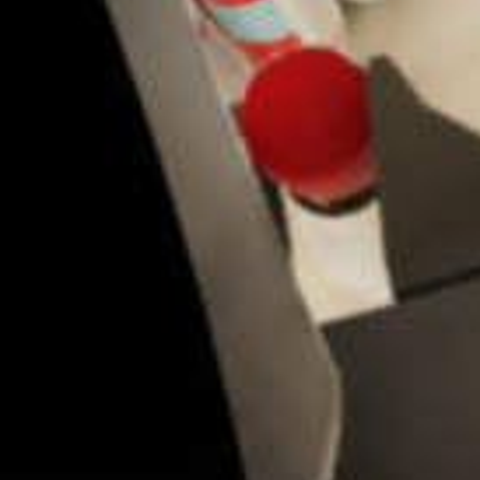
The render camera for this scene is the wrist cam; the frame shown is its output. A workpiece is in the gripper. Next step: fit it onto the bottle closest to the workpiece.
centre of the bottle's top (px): [336, 160]
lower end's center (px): [327, 132]
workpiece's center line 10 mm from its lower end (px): [310, 116]
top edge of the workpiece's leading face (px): [327, 67]
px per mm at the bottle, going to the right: 5.4
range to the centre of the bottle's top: 14.9 cm
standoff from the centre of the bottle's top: 2.8 mm
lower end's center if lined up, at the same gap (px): [332, 156]
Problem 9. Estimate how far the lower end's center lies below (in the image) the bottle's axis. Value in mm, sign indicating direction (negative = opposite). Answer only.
-4.6
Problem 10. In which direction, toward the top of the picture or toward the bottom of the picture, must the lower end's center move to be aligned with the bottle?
down
